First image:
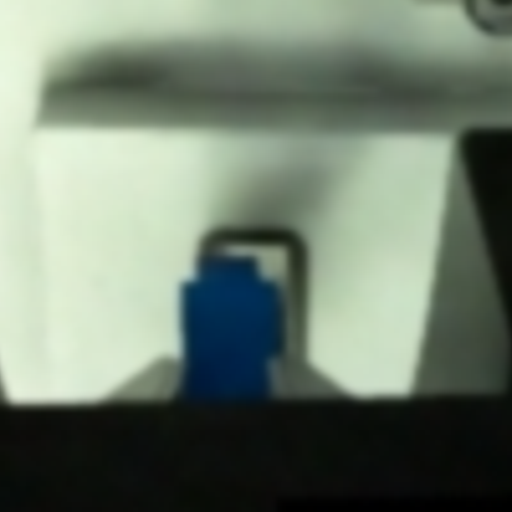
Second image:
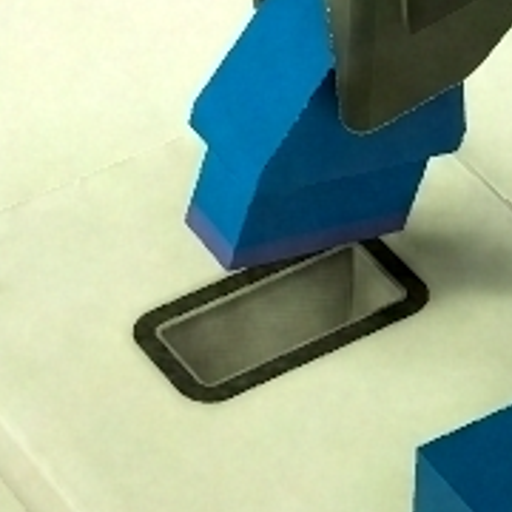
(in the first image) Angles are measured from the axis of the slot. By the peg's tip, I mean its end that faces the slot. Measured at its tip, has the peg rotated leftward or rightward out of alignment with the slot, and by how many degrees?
Leftward, 3°
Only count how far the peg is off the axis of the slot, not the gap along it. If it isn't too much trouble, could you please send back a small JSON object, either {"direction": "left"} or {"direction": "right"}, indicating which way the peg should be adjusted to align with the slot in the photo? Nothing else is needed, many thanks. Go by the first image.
{"direction": "right"}
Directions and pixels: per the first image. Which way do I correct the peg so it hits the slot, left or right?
right
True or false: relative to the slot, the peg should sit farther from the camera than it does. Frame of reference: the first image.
True
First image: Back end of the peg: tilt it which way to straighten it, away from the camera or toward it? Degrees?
Away from the camera, 14°
